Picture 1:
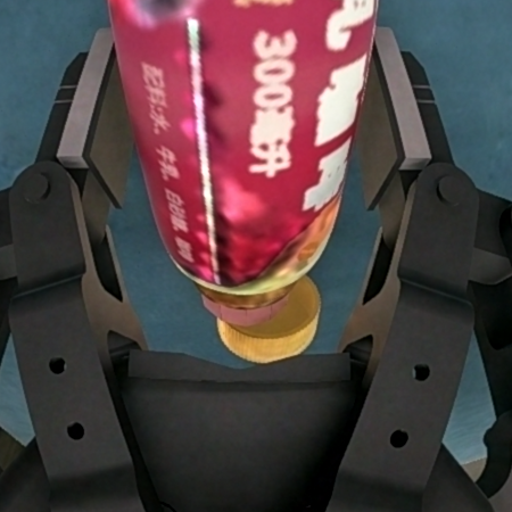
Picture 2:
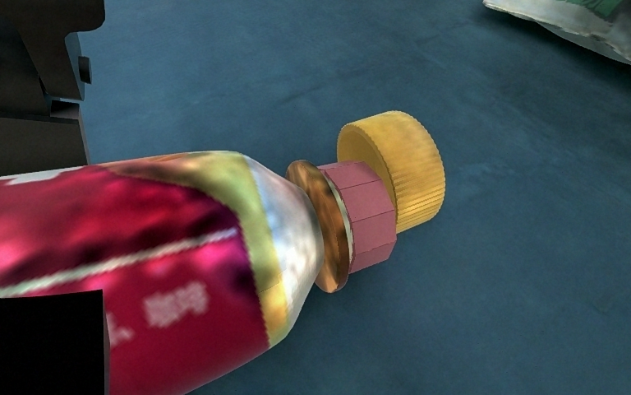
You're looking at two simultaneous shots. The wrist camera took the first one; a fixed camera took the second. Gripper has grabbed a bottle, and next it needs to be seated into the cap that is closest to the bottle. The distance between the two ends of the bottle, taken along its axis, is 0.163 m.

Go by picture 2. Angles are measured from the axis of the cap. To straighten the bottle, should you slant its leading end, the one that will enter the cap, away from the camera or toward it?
toward
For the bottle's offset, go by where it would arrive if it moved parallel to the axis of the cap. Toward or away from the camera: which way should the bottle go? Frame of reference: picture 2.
Away from the camera
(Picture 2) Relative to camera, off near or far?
Near
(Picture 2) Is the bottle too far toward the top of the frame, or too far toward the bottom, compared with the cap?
Too far toward the bottom
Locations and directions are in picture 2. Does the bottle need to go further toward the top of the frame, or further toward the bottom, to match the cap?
Further toward the top
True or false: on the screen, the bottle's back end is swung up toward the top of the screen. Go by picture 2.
True
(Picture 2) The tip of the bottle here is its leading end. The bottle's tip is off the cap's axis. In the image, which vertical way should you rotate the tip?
Up
